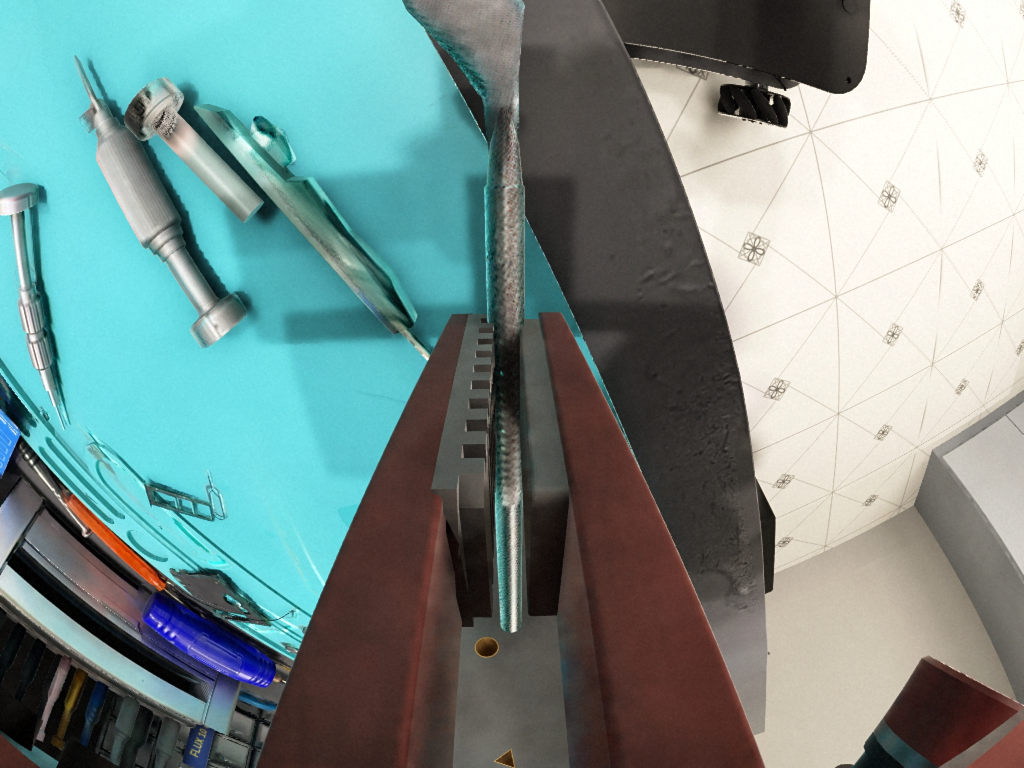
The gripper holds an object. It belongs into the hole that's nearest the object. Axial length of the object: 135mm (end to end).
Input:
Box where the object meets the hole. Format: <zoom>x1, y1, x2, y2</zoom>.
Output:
<zoom>440, 560, 580, 700</zoom>
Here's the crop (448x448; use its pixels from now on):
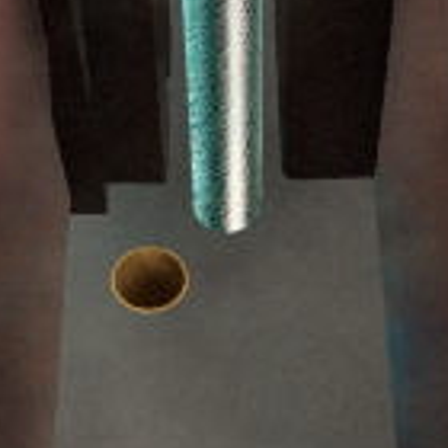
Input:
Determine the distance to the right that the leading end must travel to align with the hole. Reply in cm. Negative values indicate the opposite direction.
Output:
-0.71
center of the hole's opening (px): (149, 279)
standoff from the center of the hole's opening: 1.53 cm
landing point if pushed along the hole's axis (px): (230, 278)
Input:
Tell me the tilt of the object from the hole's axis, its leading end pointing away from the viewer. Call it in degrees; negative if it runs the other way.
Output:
-7
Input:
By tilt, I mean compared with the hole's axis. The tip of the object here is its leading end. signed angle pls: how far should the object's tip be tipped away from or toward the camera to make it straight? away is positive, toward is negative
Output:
+7°
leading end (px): (227, 209)
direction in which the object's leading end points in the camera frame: [0.01, 0.88, 0.47]
